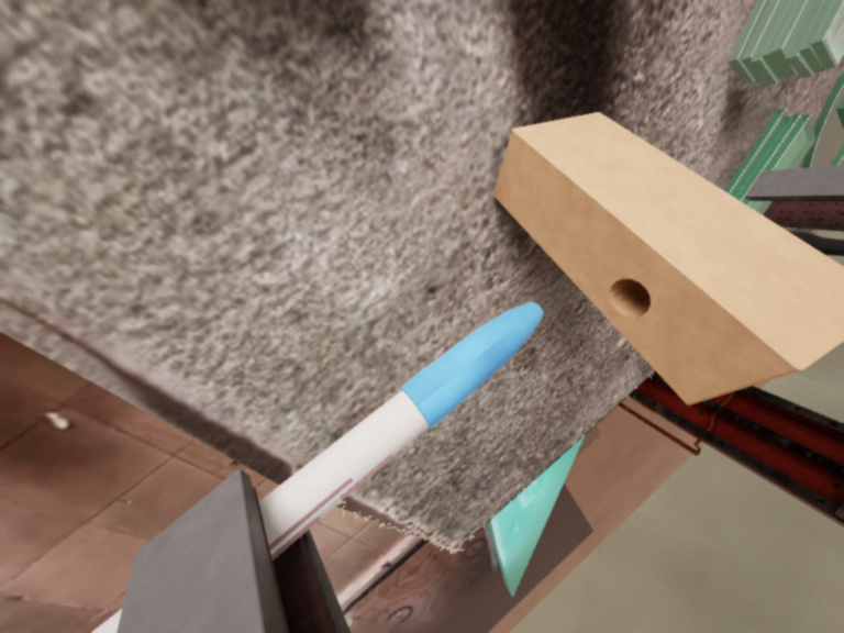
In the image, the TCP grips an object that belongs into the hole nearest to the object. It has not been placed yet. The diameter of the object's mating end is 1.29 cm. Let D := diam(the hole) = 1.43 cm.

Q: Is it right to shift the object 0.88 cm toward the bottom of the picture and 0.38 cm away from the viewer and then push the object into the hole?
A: No. Swing the object's back end 14 degrees toward the top of the picture, pivoting on its leading end. Then make that move, and push it straight in.

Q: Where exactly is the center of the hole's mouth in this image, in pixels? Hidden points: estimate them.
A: (628, 298)

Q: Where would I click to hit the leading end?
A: (537, 307)

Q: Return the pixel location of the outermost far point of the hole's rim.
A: (611, 304)

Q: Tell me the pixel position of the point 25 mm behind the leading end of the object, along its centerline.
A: (479, 355)

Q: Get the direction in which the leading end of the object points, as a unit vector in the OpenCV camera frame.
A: [0.78, -0.55, 0.31]

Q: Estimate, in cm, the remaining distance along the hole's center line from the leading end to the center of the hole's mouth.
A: 3.84 cm

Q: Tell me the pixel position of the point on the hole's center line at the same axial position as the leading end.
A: (543, 336)

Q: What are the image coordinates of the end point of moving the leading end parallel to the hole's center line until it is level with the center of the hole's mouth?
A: (624, 271)

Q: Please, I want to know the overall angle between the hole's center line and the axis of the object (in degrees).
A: 14
